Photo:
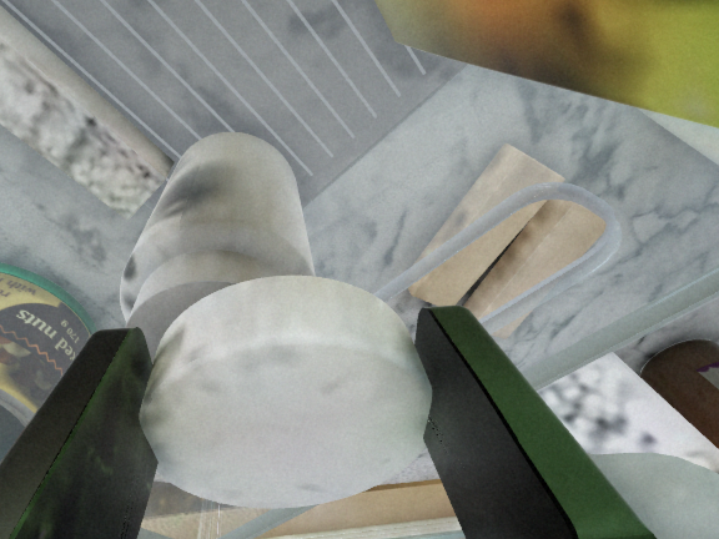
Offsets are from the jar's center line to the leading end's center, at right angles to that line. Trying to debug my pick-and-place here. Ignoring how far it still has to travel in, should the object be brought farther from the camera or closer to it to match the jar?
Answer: Farther

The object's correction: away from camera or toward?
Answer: Away from the camera.

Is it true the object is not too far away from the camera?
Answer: Yes

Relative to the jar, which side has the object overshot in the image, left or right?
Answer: Right

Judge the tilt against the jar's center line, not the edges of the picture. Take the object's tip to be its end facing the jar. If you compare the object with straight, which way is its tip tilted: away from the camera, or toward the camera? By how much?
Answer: Toward the camera, 2 degrees

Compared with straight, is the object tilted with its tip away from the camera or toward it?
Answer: It's tilted with its tip toward the camera.

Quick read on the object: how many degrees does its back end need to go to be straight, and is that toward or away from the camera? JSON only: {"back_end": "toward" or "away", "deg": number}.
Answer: {"back_end": "toward", "deg": 2}
